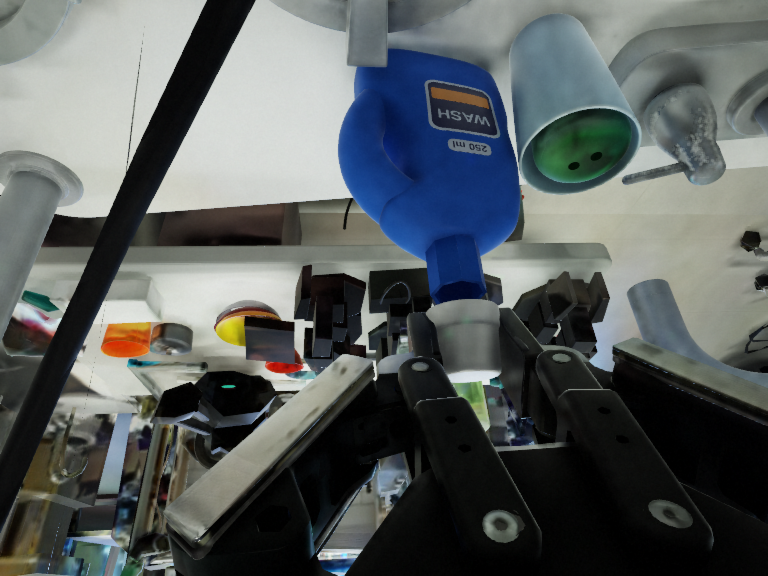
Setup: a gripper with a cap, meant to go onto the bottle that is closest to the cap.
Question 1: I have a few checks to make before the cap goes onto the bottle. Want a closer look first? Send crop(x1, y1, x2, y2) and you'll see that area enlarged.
crop(380, 240, 520, 380)
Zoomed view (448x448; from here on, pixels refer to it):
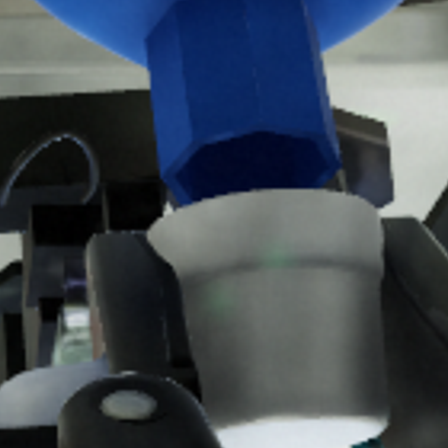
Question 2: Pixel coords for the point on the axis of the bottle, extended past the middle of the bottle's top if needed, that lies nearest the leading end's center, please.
(260, 228)
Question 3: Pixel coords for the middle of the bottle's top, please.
(251, 171)
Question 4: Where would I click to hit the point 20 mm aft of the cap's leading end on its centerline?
(281, 410)
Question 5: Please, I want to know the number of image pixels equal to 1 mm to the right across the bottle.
9.1
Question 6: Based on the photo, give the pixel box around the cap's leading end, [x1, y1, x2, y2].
[144, 187, 379, 264]
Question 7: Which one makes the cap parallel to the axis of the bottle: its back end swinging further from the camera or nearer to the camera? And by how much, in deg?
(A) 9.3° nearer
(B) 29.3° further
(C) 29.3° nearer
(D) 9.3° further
A
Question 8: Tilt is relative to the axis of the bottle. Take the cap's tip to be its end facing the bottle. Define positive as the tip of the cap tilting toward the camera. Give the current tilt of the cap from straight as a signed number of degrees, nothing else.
9.3
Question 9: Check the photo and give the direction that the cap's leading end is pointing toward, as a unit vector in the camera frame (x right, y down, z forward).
[-0.05, -0.93, 0.37]
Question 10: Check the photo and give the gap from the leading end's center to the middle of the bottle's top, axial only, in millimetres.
7.3 mm
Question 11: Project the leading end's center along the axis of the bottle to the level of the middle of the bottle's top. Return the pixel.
(252, 170)
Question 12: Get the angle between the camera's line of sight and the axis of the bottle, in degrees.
60.3°
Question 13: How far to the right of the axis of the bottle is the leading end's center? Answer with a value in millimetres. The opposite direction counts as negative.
0.1
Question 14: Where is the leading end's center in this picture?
(261, 228)
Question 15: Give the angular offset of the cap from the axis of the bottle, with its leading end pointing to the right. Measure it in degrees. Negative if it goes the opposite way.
1.9
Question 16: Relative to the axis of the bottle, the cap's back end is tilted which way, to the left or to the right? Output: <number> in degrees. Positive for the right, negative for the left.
-1.9
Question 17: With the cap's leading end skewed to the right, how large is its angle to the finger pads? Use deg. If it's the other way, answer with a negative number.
0.6
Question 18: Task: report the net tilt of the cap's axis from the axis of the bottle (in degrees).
9.5°
